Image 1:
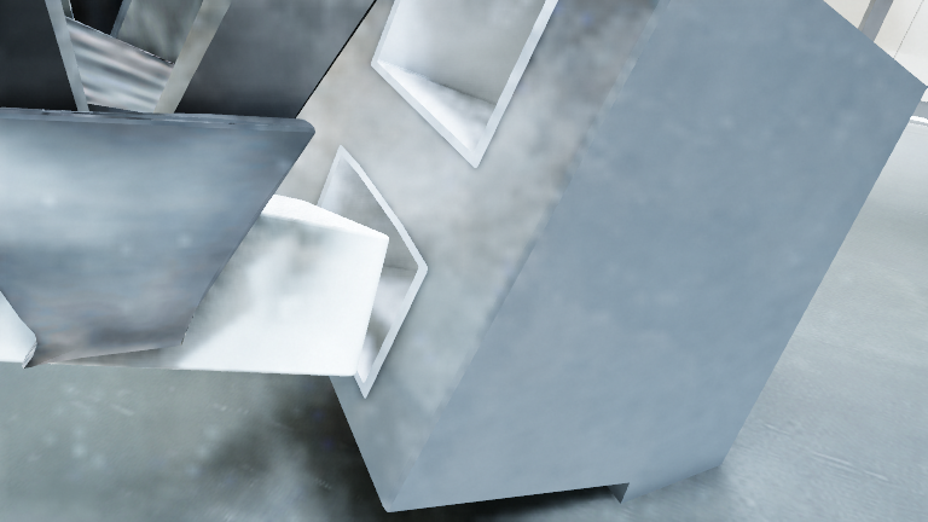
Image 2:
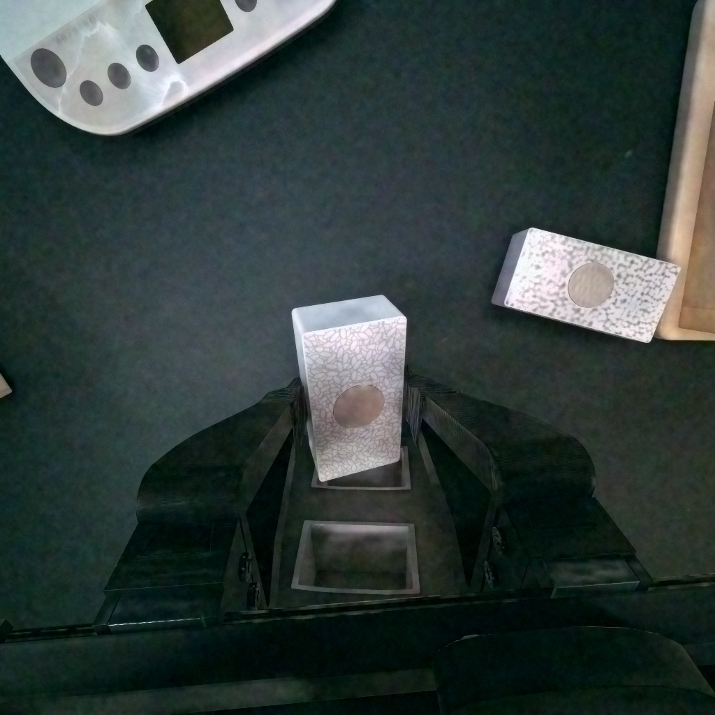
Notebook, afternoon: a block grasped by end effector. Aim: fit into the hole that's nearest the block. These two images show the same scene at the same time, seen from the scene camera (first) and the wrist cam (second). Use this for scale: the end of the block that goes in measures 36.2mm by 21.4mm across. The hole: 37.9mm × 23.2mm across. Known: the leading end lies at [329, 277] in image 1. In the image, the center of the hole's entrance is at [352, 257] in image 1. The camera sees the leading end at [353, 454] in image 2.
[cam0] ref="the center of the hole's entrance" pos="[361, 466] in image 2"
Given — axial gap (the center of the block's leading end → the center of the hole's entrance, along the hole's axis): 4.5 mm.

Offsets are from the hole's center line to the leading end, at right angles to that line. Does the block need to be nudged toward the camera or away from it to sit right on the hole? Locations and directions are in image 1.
Away from it
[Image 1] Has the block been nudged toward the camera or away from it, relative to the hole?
Toward it
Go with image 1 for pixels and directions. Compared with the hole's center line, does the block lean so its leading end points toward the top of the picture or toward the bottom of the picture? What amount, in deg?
down, 1 degree
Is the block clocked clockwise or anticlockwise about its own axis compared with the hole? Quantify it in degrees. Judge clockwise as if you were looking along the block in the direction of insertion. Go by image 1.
anticlockwise, 21 degrees
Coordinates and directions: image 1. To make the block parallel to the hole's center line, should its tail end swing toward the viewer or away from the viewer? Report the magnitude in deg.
away, 1 degree
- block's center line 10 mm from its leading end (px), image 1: [270, 269]
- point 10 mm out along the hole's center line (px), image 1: [296, 249]
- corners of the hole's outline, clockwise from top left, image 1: [342, 151], [421, 263], [363, 384], [302, 254]
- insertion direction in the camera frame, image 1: [0.80, 0.13, 0.59]
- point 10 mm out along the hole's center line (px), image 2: [361, 449]
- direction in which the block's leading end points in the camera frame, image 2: [0.03, 0.85, 0.53]
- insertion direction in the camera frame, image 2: [0.03, 0.86, 0.51]
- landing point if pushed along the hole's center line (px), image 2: [354, 461]
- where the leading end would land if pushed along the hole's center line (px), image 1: [353, 280]
